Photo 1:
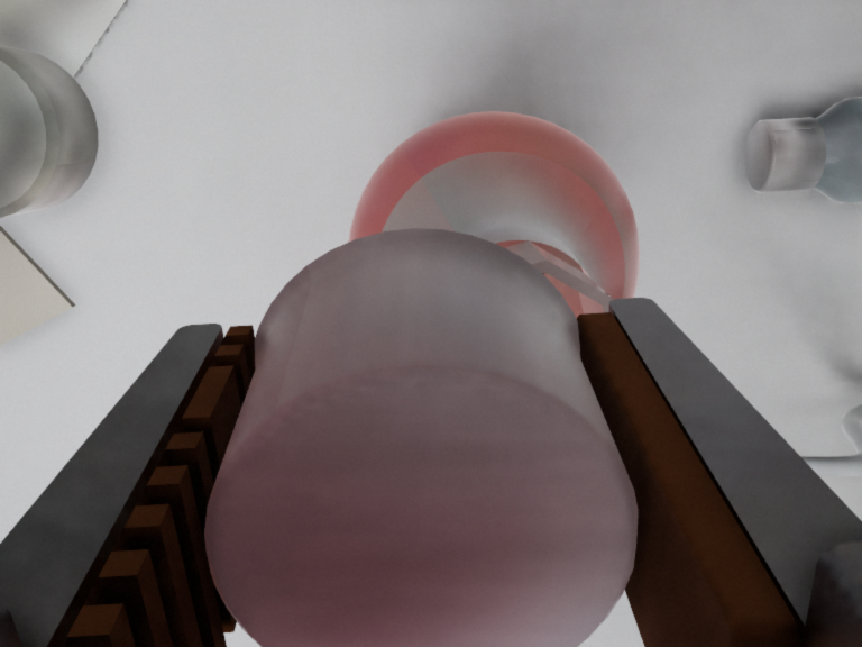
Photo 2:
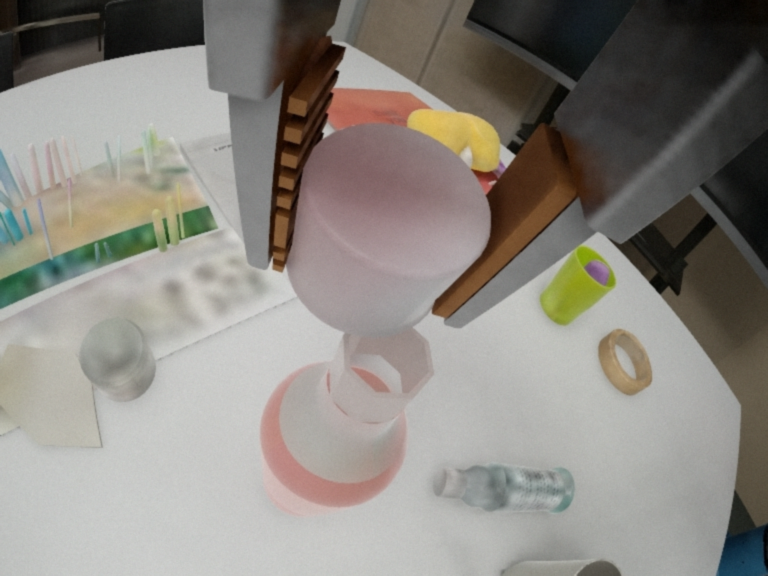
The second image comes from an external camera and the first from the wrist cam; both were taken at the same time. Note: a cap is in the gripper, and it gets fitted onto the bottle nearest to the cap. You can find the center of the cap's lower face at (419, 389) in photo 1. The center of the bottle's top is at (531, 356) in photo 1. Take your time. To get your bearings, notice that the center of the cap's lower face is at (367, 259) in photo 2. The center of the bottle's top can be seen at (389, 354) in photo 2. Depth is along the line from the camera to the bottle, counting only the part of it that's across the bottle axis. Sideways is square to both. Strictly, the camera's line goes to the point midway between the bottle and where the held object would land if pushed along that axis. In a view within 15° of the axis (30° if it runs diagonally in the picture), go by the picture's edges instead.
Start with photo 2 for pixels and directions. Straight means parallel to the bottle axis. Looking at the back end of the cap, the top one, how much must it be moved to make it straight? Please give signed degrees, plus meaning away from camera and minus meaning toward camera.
+12°
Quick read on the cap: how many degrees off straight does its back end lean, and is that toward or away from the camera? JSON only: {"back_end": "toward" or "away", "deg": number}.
{"back_end": "toward", "deg": 12}
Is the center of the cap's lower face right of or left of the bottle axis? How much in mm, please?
14 mm left
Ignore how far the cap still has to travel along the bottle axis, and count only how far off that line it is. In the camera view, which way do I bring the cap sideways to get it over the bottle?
To the right
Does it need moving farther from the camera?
No.
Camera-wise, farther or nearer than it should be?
Farther
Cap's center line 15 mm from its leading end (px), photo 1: (422, 491)
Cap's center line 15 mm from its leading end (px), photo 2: (390, 214)
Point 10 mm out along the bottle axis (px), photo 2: (403, 333)
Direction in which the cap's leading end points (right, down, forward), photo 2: [-0.28, 0.42, 0.86]
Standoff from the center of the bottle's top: 25 mm
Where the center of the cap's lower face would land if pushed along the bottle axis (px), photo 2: (340, 325)
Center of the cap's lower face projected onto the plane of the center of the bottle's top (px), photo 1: (423, 328)
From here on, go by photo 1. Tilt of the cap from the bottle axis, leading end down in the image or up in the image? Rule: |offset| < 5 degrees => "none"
Up
